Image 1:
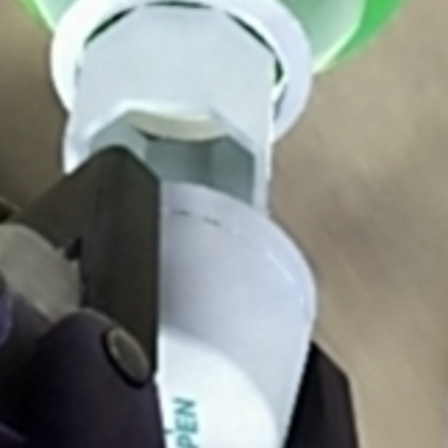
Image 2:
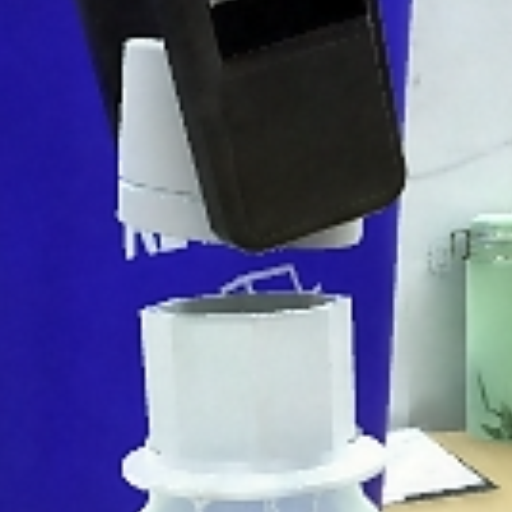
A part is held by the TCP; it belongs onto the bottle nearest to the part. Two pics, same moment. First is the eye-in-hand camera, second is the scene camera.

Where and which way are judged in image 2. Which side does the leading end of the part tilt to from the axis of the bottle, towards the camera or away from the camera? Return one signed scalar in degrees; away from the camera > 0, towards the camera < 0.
4.8

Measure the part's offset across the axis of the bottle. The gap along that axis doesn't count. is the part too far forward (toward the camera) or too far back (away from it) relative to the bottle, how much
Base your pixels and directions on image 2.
too far back, 8 mm

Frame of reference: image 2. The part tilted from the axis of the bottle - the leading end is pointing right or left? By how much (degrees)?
left, 7.7 degrees

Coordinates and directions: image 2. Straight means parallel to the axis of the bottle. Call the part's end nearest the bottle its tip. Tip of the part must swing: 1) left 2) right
2
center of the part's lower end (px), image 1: x=186, y=280
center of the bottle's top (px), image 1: x=165, y=177
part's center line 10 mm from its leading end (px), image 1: x=164, y=348
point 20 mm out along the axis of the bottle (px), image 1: x=145, y=315
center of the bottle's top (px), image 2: x=246, y=303
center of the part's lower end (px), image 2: x=239, y=229
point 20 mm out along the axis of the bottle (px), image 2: x=237, y=126
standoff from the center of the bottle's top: 8 mm
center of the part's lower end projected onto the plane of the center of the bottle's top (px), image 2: x=243, y=296
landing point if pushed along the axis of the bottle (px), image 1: x=193, y=226
